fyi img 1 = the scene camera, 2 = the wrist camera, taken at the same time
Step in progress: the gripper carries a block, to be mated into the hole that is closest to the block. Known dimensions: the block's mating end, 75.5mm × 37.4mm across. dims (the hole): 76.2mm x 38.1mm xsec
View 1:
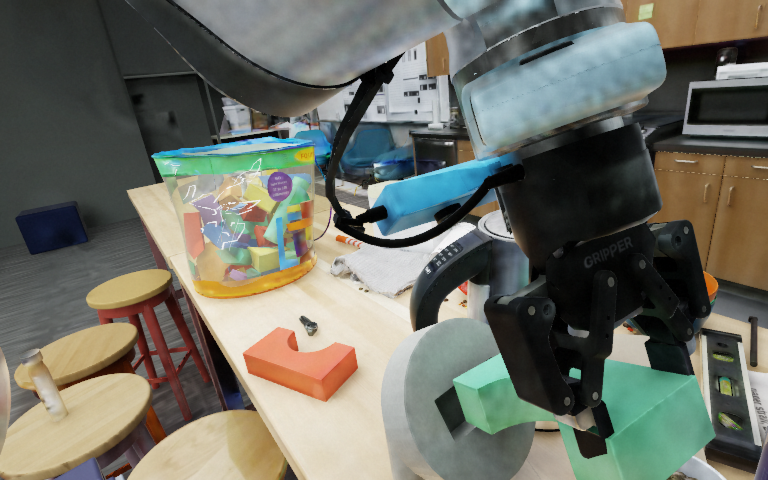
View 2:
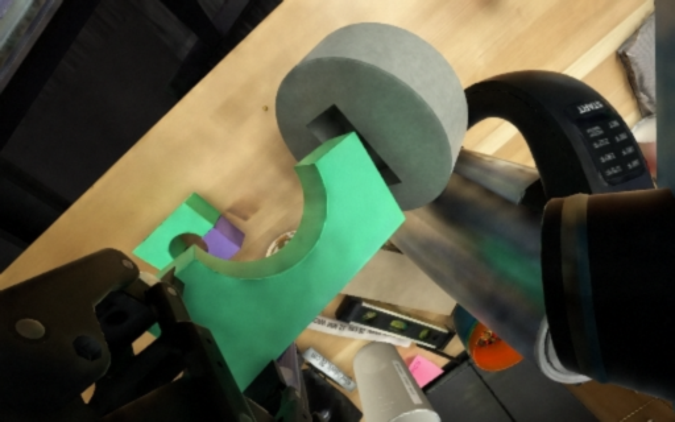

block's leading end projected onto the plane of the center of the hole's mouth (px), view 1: (484, 381)
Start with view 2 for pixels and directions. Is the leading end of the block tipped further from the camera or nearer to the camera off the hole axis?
nearer
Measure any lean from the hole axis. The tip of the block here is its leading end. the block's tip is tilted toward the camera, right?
yes
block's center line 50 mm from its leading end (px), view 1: (533, 394)
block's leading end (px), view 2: (366, 178)
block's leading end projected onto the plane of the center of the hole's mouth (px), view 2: (372, 168)
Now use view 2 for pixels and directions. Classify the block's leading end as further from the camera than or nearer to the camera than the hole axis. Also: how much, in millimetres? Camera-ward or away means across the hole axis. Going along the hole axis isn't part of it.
further, 2.7 mm
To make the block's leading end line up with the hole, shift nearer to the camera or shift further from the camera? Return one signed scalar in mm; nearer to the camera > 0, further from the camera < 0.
2.7
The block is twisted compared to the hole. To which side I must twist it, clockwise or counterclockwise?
Counterclockwise
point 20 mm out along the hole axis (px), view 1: (489, 396)
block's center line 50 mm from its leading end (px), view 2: (319, 222)
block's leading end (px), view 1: (493, 380)
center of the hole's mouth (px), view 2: (353, 154)
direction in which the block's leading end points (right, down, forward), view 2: [0.69, -0.64, 0.34]
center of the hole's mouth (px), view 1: (474, 397)
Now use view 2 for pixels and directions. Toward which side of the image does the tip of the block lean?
Right
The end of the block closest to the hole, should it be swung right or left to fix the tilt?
It should be swung left.
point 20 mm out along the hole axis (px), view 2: (342, 172)
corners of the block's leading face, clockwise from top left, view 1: (451, 379), (518, 343), (531, 381), (465, 421)
